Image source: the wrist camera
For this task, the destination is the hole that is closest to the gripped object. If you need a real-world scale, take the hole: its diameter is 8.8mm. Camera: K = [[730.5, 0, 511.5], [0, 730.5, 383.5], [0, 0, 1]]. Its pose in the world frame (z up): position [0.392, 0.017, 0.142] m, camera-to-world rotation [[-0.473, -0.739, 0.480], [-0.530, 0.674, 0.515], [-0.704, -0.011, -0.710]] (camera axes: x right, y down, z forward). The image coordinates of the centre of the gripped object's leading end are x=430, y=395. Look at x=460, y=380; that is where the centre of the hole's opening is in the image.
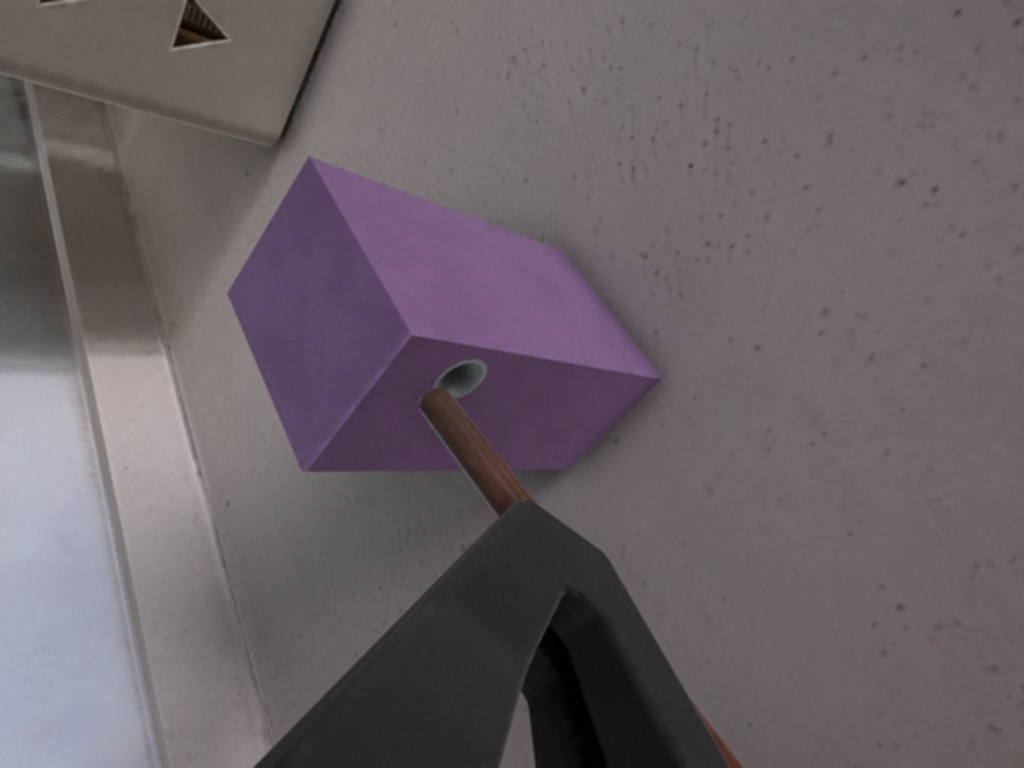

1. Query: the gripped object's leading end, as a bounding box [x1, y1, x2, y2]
[415, 383, 444, 406]

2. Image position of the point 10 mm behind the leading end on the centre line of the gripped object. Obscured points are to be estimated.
x=471, y=450

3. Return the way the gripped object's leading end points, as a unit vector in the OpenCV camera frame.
[-0.60, -0.74, 0.32]

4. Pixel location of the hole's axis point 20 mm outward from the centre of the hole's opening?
x=516, y=474

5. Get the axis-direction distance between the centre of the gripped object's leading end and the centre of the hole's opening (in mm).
11 mm

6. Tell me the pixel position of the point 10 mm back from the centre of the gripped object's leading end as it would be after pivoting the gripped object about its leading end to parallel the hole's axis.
x=461, y=451

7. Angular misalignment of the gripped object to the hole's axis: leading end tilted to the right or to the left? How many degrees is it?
left, 7 deg

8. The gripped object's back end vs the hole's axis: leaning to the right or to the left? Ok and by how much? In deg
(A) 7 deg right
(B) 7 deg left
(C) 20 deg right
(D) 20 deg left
A

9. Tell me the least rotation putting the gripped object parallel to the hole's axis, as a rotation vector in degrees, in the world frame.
[0, 12, 1]

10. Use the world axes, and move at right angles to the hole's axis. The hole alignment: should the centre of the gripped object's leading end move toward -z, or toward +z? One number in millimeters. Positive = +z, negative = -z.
-17

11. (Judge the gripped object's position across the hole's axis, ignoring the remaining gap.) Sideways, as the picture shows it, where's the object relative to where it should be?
Too far left

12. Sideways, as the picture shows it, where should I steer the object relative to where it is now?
Further right

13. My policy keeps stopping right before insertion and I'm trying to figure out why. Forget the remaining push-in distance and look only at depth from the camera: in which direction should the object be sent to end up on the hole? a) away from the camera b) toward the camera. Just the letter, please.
a

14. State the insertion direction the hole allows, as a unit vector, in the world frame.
[1.00, 0.00, 0.00]

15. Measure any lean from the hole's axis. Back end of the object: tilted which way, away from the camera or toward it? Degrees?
Away from the camera, 9°

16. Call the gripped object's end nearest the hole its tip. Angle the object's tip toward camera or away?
away

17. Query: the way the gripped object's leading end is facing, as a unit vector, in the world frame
[0.98, -0.01, 0.20]
